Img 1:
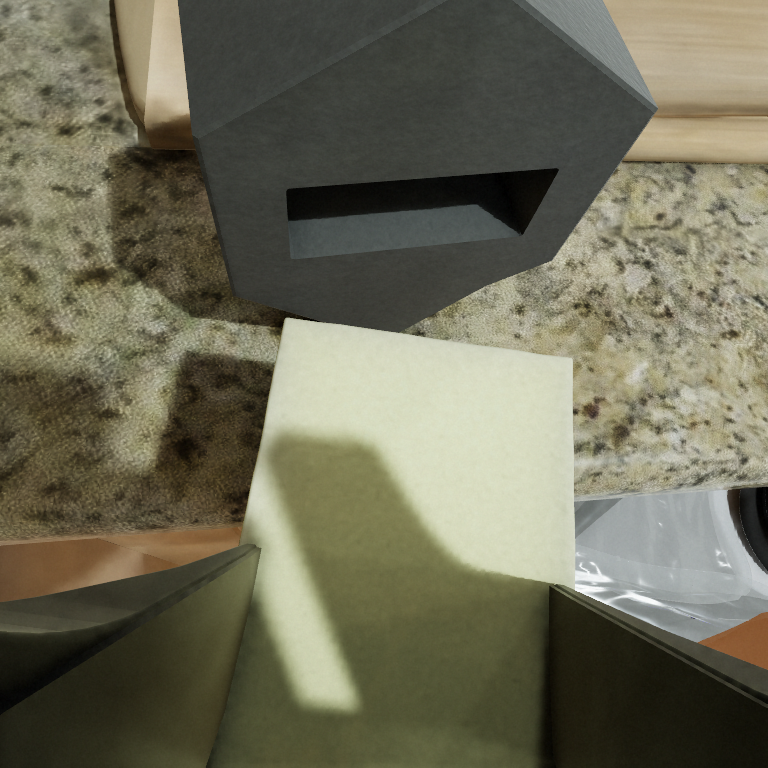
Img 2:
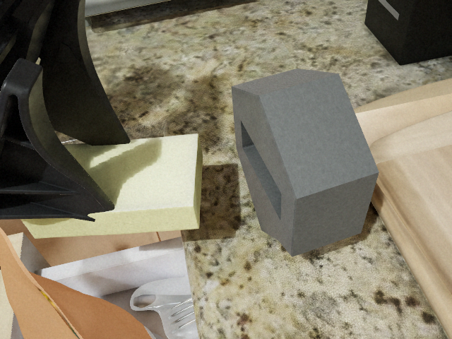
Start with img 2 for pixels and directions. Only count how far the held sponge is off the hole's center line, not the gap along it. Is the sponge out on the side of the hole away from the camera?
Yes
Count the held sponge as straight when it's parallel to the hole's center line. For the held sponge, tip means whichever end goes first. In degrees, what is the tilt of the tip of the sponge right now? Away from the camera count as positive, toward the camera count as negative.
-14°
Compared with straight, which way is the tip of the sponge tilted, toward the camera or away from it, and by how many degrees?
Toward the camera, 14°
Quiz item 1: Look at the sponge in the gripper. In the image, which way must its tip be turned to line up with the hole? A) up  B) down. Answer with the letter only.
A
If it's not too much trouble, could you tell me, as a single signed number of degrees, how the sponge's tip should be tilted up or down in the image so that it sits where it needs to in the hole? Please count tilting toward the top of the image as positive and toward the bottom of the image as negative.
+13°
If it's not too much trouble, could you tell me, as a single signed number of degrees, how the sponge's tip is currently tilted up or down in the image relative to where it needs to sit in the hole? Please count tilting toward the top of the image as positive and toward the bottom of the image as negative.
-13°
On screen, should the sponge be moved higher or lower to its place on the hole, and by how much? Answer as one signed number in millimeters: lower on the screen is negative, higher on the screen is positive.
-5.5 mm
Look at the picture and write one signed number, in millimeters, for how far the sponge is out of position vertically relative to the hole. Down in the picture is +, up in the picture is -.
-5.5 mm
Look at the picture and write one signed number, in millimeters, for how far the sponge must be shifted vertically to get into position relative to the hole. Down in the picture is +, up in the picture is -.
+5.5 mm
